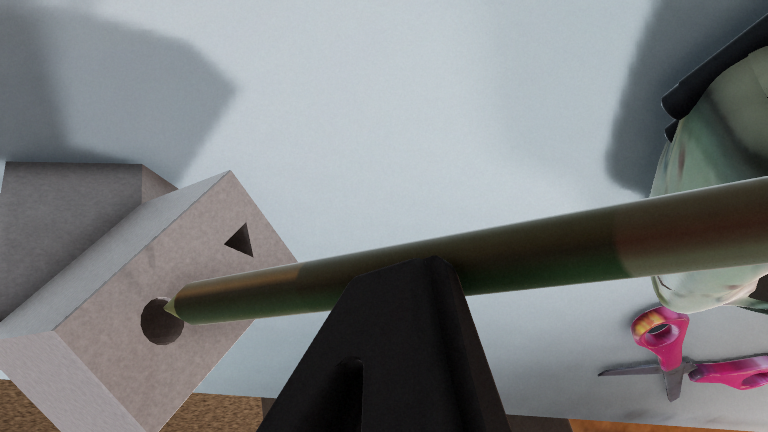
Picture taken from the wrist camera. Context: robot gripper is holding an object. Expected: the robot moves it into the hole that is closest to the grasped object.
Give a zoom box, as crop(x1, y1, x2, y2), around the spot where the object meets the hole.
crop(90, 230, 240, 380)
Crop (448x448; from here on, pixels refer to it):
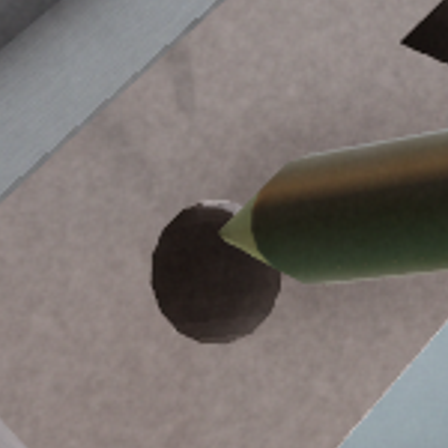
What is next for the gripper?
Shift the object 3 mm down in the image. Then guide it straight in.
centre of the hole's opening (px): (217, 271)
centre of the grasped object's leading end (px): (224, 233)
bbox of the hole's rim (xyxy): [151, 200, 281, 343]
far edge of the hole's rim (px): (281, 261)
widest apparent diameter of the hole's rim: 145 px
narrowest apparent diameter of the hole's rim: 130 px
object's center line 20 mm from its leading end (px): (385, 209)
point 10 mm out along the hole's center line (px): (291, 260)
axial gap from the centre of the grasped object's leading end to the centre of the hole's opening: 3 mm
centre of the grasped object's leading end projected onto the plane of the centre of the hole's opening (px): (206, 236)
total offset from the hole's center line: 3 mm
